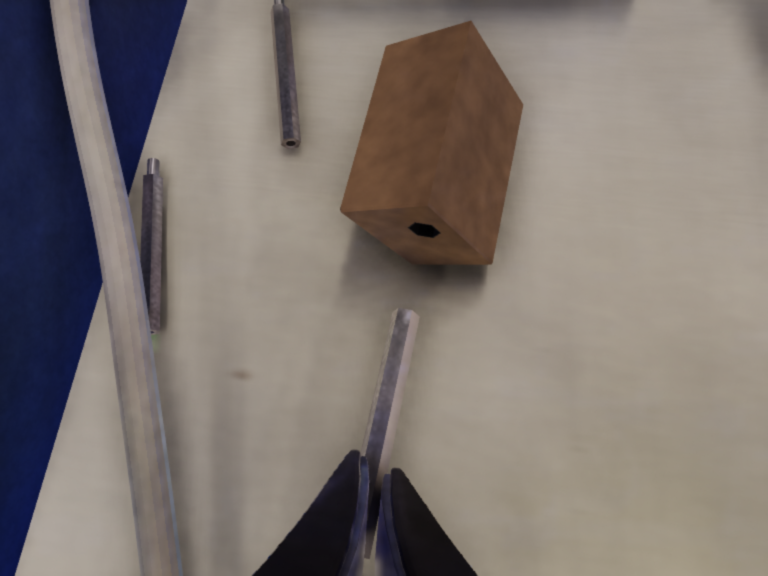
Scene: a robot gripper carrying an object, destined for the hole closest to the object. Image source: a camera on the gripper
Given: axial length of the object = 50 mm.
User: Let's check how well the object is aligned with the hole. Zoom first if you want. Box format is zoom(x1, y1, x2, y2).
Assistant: zoom(180, 80, 570, 470)
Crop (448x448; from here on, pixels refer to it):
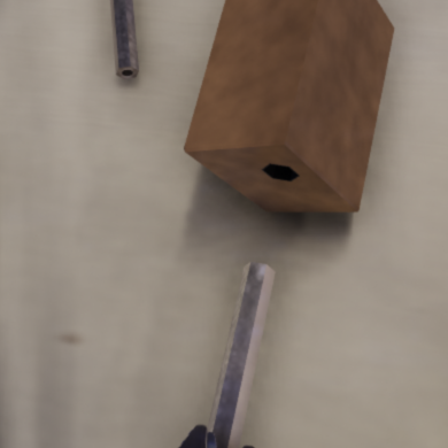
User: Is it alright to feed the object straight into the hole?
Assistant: Not yet. Swing the object's tail end 8 degrees away from the camera, pivoting on its leading end. Move the object 1 mm toward the camera. Then guide it straight in.
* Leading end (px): [259, 269]
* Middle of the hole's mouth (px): [280, 172]
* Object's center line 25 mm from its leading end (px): [228, 413]
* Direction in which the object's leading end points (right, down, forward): [0.21, -0.89, 0.40]
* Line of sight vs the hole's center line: 68 degrees
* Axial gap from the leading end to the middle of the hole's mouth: 18 mm
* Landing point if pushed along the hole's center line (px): [281, 174]
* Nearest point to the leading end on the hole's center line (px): [258, 268]
